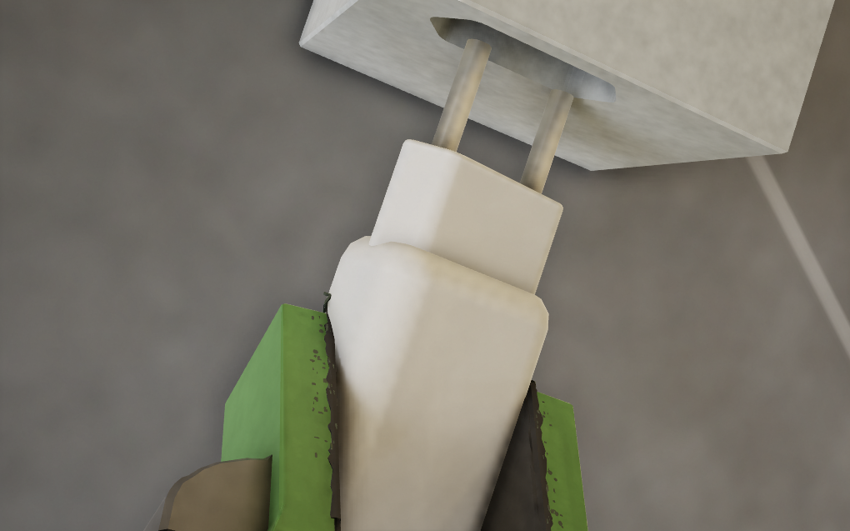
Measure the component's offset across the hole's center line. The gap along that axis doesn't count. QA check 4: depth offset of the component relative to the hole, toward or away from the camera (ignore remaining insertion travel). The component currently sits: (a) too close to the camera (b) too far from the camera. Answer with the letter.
b
